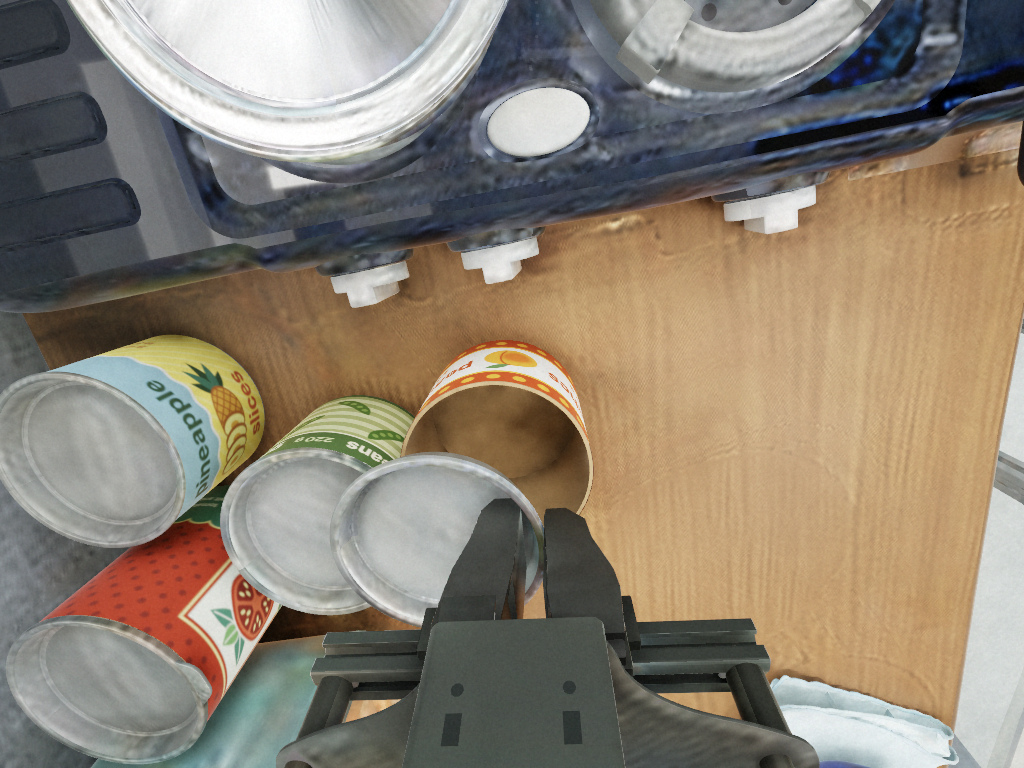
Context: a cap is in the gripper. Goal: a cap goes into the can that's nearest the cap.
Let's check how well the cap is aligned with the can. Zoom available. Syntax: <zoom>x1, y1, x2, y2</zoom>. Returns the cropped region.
<zoom>170, 180, 700, 710</zoom>
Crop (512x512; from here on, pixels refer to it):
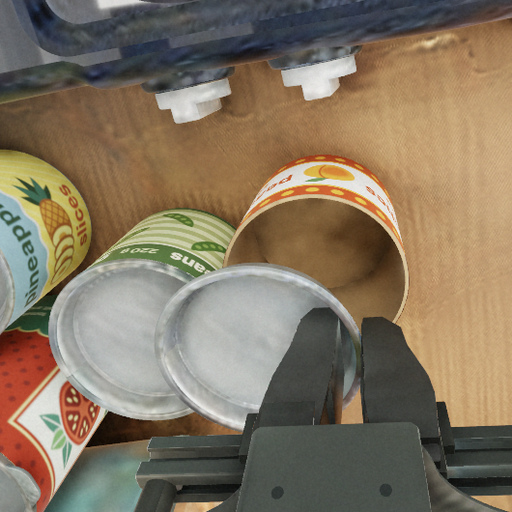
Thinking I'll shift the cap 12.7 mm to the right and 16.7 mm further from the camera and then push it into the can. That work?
Not yet. That move goes the wrong way. Tilt the cap's tail end 5 degrees nearer to the camera, pivoting on its leading end. Shift the cap 12.7 mm to the right and 16.7 mm nearer to the camera. Then slide it straight in.
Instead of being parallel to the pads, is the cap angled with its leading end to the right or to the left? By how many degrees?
1 degree right
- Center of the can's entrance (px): [315, 282]
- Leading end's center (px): [264, 340]
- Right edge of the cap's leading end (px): [353, 359]
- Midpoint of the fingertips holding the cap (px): [352, 340]
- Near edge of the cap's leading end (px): [279, 264]
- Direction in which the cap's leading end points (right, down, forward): [0.06, -0.40, 0.92]
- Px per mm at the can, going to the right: 2.9
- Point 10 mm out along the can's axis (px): [313, 297]
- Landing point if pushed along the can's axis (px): [271, 315]
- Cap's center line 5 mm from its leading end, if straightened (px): [261, 349]
